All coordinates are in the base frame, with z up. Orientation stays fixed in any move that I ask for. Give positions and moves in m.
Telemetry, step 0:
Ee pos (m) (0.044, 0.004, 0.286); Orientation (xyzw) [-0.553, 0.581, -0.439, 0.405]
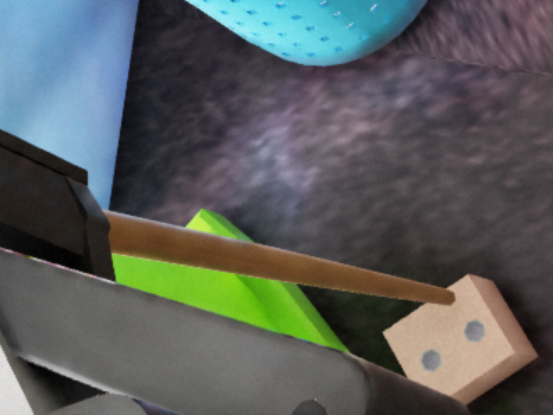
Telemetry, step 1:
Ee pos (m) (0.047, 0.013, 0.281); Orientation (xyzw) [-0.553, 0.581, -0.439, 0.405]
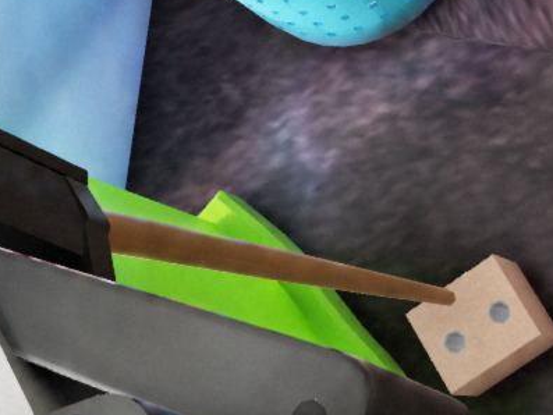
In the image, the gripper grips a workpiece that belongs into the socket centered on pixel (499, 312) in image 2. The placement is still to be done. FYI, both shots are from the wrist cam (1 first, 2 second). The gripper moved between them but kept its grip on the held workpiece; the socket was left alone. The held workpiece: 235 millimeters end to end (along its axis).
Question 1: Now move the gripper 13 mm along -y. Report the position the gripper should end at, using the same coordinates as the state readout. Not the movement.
(0.047, 0.000, 0.281)
